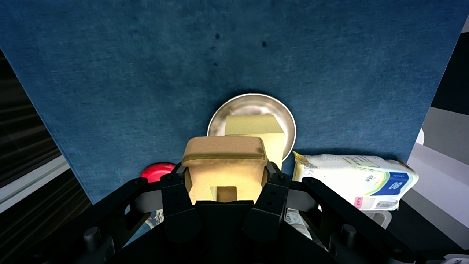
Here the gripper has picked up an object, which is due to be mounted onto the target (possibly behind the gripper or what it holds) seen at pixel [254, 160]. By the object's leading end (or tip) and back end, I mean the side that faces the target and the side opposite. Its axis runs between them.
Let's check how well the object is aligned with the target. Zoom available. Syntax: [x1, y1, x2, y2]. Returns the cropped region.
[90, 44, 310, 264]
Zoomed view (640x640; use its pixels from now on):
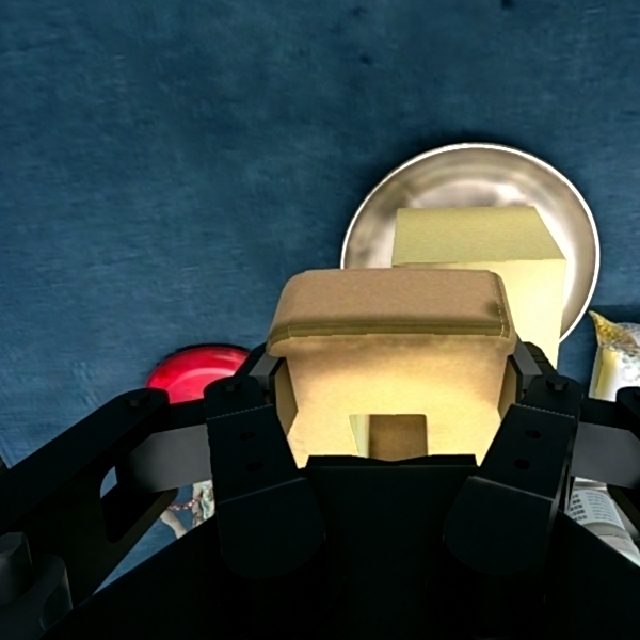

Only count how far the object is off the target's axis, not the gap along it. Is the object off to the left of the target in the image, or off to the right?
It's off to the left.

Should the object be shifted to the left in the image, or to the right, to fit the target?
It should be shifted to the right.

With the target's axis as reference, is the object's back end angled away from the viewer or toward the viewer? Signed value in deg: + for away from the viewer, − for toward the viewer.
13

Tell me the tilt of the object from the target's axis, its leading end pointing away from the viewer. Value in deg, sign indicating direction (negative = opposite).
-13

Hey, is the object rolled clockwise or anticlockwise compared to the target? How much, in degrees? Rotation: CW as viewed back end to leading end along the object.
0°

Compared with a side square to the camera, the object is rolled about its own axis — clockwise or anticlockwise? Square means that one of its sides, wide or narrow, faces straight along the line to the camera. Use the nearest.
Anticlockwise

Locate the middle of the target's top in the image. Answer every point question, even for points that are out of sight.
(477, 339)

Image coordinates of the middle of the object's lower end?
(395, 375)

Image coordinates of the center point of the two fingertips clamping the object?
(399, 356)

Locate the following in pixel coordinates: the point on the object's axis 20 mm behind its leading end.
(394, 421)

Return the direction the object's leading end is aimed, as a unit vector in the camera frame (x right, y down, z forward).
[-0.02, -0.60, 0.80]

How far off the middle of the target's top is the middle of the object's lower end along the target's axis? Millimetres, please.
20.1 mm

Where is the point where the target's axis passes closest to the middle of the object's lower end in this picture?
(484, 368)

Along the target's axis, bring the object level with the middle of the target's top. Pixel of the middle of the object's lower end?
(396, 345)

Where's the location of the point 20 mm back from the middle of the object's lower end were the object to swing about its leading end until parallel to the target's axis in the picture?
(394, 412)
